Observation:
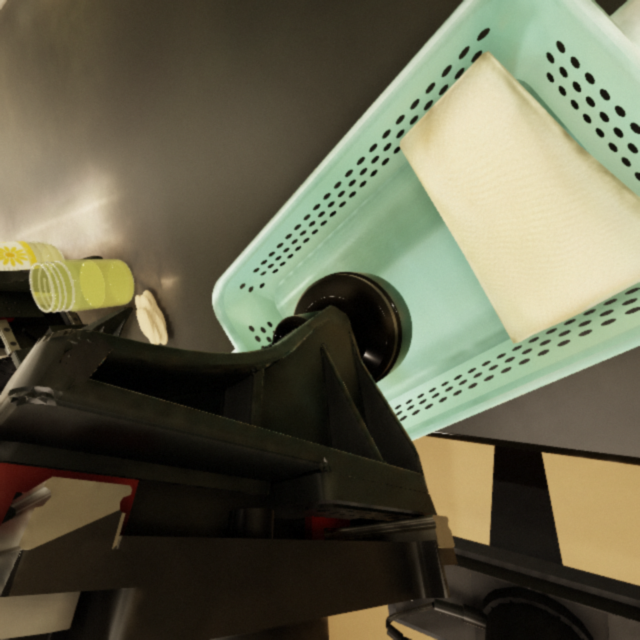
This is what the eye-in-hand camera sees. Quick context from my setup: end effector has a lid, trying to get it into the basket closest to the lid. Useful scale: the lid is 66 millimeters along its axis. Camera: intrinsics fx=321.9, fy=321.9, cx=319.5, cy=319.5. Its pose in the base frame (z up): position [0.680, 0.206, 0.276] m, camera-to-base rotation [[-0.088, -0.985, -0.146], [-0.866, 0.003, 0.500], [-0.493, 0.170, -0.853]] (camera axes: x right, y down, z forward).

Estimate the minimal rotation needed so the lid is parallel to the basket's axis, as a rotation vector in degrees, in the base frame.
[2, -4, 0]
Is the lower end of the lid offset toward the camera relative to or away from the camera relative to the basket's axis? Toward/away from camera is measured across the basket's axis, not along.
away
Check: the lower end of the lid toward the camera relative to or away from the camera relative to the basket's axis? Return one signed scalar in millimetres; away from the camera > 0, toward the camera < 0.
23
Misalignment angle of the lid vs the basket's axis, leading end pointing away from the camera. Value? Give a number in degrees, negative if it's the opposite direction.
-1
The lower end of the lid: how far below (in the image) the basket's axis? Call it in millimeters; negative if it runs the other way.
17
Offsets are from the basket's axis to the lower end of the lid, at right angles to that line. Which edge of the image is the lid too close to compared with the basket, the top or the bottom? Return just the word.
bottom
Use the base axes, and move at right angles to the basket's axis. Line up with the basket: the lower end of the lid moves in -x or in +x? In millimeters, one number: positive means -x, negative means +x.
-23
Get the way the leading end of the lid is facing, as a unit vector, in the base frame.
[-0.07, -0.03, -1.00]
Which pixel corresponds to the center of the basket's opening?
(388, 285)
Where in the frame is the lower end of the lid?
(358, 327)
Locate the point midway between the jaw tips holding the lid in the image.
(303, 318)
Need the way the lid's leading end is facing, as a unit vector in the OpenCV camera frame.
[0.52, -0.10, 0.85]
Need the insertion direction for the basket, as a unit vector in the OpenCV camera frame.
[0.49, -0.17, 0.85]
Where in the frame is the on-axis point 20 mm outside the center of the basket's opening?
(377, 288)
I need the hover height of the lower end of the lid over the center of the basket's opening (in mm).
12 mm
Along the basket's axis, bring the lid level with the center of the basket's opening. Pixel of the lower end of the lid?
(365, 323)
